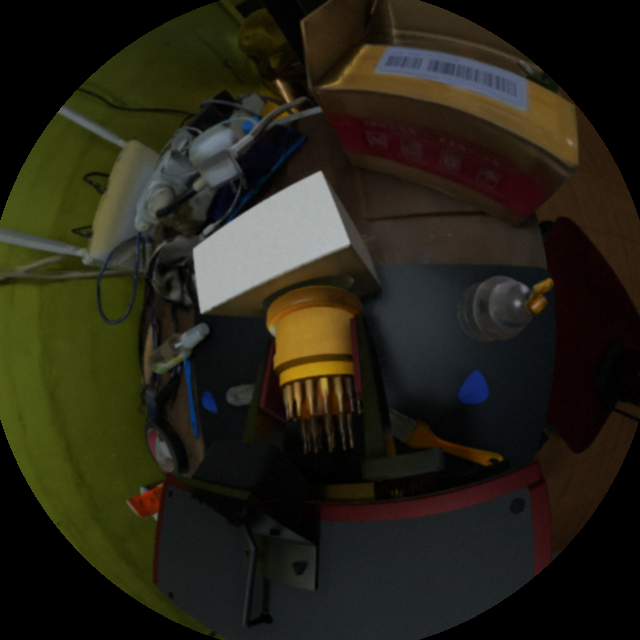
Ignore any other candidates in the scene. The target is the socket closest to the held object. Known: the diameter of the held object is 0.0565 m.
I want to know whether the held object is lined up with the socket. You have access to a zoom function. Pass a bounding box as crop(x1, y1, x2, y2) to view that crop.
crop(160, 250, 430, 520)
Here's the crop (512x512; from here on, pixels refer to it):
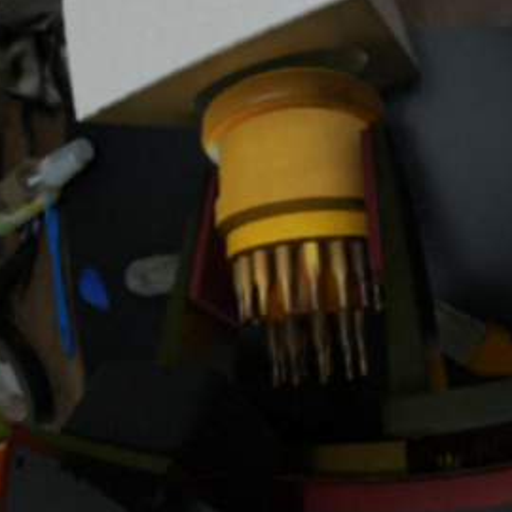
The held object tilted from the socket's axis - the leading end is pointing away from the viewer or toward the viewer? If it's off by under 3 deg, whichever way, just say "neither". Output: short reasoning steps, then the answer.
If it were straight, the held object would be seen about 80° from end-on
It's seen about 59° from end-on
Its rear end leans 80 - 59 = 21° toward the viewer, so its leading end points away from the viewer
Answer: Away
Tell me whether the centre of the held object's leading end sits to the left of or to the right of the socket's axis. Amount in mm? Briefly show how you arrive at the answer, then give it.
Leading end at (292, 118), socket at (279, 85)
Gap along the axis ≈ 11.5 mm
Pushed straight in, it lands at (283, 84)
Its miss has a component of 3.9 px to the right
Scale that way ≈ 3.12 px/mm
Offset = 3.9 / 3.12 = 1.2 mm
Answer: 1.2 mm right
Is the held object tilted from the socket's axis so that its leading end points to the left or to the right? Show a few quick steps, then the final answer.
Leading end at (292, 118)
50 mm back along its center line: (309, 277)
If it were straight, that would be at (336, 271)
The difference has a component of 26.4 px to the left
At about 3.44 px/mm, that's 26.4 / 3.44 = 7.7 mm
Its rear end leans asin(7.7 / 50) = 9° that way, so its leading end points to the right
Answer: Right
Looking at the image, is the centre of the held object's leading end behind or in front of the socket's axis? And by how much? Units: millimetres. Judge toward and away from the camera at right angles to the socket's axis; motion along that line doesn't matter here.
Hard to tell from this view: probably between 10.0 mm in front and 1.0 mm behind. I'd look again from closer, or from another side.
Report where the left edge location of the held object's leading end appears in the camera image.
(208, 130)
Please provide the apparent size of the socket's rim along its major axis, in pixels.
184
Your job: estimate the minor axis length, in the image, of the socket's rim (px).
47
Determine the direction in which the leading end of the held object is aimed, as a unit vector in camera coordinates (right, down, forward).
[-0.10, -0.87, 0.48]
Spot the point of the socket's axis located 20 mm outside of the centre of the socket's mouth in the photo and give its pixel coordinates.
(296, 145)
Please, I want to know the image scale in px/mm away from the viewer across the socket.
0.8
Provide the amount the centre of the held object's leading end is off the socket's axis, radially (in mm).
1.4
